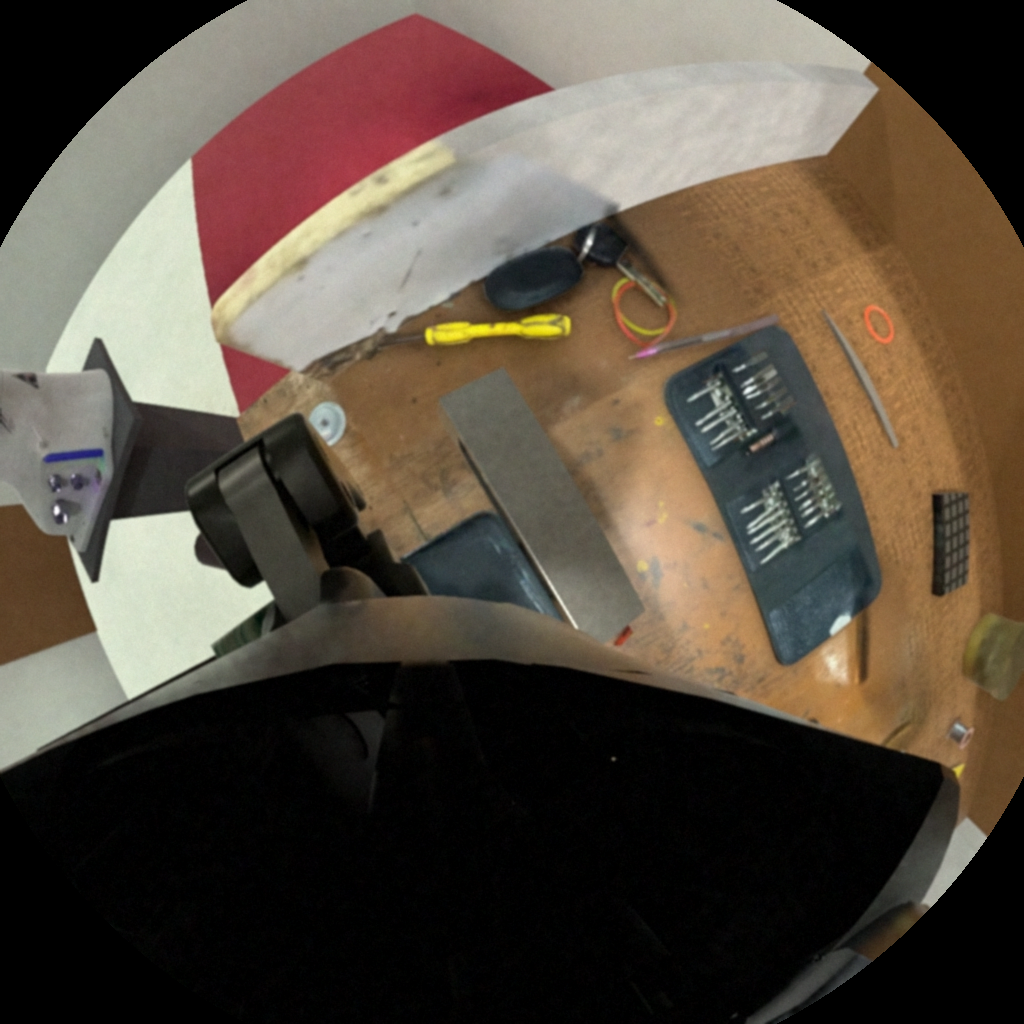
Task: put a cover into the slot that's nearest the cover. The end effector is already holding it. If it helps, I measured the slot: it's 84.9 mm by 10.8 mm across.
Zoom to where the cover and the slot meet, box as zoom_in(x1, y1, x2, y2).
zoom_in(350, 270, 840, 760)
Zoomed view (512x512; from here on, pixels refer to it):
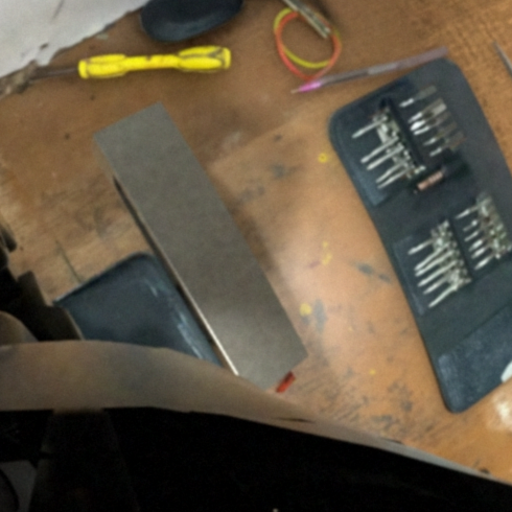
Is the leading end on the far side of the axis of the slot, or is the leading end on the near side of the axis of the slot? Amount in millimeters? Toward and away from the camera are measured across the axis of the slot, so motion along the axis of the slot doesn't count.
near side, 5.5 mm
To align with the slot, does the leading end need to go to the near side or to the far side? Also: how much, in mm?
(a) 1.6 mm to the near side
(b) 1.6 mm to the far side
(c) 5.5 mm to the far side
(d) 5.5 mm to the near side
c
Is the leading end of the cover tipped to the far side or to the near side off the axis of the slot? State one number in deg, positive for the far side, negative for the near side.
-0.1
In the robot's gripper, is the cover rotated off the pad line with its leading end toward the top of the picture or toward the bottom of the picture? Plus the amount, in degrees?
up, 1.0 degrees
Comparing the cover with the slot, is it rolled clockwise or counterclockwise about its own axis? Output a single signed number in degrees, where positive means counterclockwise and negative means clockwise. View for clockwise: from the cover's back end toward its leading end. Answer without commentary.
-0.2
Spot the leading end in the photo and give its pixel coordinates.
(197, 326)
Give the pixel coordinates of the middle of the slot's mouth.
(163, 262)
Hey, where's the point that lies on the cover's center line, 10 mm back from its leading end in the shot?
(177, 339)
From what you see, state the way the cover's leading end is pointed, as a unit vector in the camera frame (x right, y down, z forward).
[0.83, -0.51, 0.25]
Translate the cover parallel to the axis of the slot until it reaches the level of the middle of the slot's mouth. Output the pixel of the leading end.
(204, 321)
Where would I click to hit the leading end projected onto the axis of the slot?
(156, 267)
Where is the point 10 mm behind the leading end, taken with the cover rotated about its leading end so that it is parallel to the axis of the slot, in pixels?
(177, 339)
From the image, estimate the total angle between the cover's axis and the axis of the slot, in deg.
0.1 degrees
